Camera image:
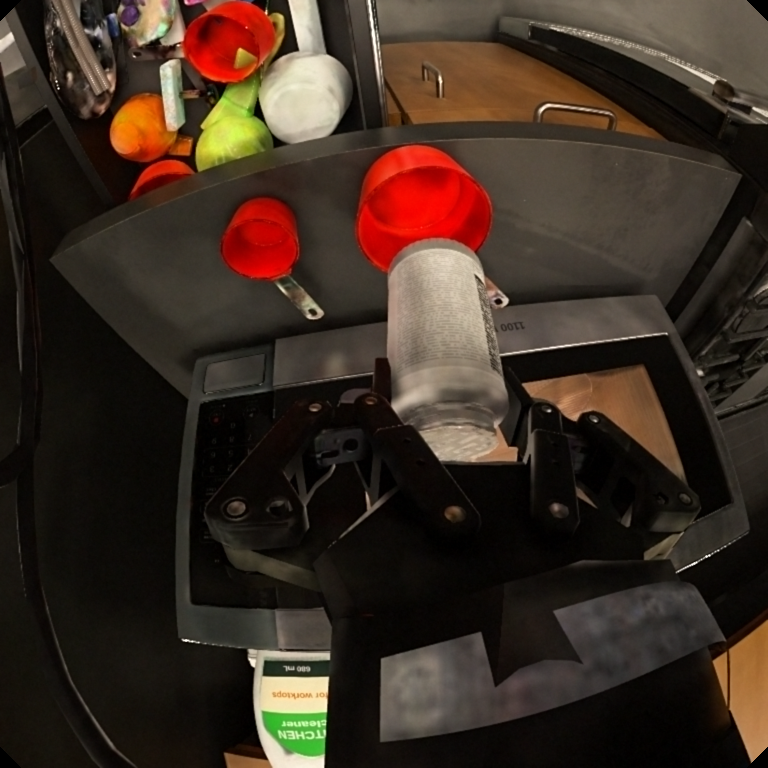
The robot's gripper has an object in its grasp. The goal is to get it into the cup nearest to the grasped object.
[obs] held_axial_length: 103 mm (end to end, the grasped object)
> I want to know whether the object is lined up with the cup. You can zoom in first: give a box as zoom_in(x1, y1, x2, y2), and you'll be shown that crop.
zoom_in(220, 120, 680, 580)
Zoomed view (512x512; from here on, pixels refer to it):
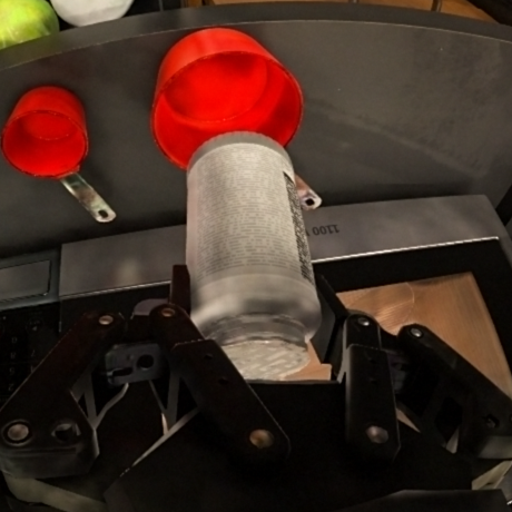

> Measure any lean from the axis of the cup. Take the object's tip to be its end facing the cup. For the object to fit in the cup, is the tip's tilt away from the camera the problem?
Yes

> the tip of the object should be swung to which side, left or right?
left

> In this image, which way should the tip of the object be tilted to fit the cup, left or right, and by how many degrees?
Left, 7.1 degrees

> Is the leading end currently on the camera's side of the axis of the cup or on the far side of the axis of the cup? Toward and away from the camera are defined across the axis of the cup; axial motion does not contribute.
Camera's side

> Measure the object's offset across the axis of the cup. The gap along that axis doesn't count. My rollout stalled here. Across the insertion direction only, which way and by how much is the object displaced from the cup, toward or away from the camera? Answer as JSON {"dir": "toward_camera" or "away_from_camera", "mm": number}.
{"dir": "toward_camera", "mm": 5.6}
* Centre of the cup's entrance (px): (229, 120)
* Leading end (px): (239, 169)
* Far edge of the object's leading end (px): (249, 202)
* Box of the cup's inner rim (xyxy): [154, 54, 299, 173]
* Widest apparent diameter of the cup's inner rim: 147 px
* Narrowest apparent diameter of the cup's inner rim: 117 px
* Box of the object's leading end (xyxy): [189, 129, 289, 203]
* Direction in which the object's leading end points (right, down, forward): [0.02, -0.86, 0.51]
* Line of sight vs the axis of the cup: 38.3°
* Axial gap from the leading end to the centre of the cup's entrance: 48.2 mm
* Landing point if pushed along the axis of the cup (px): (222, 114)
